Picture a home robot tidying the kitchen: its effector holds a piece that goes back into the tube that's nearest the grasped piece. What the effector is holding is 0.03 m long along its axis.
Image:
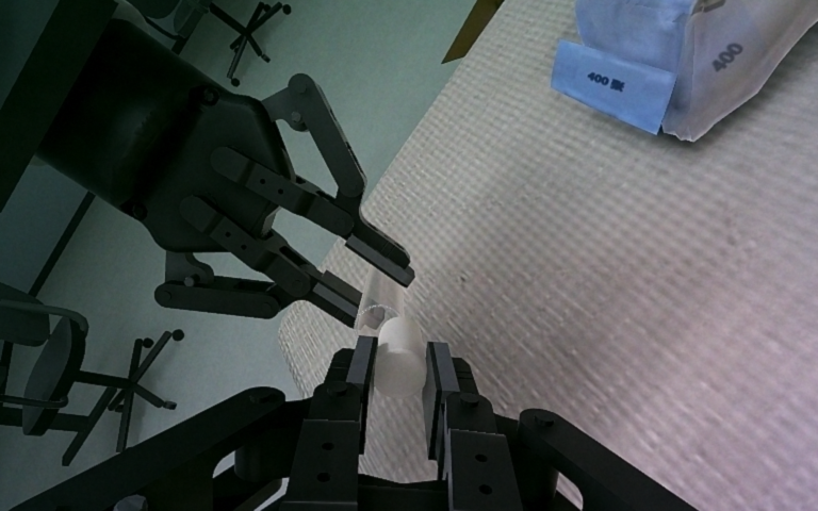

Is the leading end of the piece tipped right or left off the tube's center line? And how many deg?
Right, 1°
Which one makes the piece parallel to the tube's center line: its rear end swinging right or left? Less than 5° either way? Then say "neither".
neither
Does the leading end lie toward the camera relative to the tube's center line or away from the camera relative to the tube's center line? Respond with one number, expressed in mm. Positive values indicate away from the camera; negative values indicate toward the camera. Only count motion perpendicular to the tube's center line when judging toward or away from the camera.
+1
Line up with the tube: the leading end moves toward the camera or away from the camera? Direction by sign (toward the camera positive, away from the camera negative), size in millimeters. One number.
+1
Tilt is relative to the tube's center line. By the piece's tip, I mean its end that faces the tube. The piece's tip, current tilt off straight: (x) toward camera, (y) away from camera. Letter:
x
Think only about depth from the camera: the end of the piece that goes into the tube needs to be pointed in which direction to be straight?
Away from the camera
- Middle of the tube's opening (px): (379,329)
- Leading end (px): (400,334)
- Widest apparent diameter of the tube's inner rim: 44 px
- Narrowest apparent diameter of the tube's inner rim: 42 px
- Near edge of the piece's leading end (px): (401,315)
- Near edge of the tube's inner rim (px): (380,307)
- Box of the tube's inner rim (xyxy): [357, 308, 401, 349]
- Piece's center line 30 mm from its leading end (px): (399,375)
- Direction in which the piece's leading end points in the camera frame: [0.00, -0.31, 0.95]
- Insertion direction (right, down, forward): [-0.02, -0.20, 0.98]
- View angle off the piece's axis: 27°
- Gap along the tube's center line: 1 mm
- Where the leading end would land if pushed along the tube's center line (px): (400,333)
